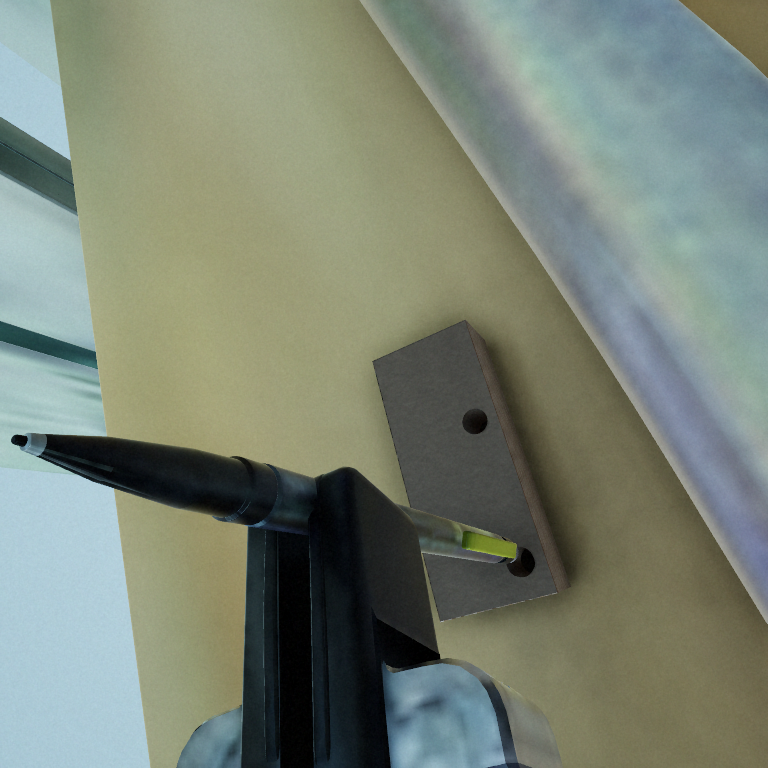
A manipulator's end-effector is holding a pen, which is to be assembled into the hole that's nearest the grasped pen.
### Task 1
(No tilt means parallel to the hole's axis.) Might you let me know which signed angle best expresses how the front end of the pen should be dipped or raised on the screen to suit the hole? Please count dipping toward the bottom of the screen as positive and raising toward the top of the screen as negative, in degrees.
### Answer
-5°
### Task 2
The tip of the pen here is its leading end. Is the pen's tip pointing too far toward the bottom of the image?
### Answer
Yes
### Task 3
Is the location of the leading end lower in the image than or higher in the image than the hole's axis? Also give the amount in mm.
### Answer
Higher, 3.2 mm
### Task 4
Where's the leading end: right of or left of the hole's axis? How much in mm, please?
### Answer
Left, 1.3 mm
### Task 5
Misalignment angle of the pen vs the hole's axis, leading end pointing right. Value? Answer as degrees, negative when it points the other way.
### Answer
1
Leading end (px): (508, 551)
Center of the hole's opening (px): (520, 561)
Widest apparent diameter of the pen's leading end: 22 px
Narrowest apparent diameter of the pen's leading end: 21 px
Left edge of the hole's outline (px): (505, 561)
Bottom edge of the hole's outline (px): (521, 577)
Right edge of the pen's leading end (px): (519, 552)
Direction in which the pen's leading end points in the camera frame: [0.45, 0.31, 0.84]
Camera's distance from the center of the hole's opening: 18.8 cm
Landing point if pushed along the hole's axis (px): (515, 551)
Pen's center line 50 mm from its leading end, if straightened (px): (452, 557)
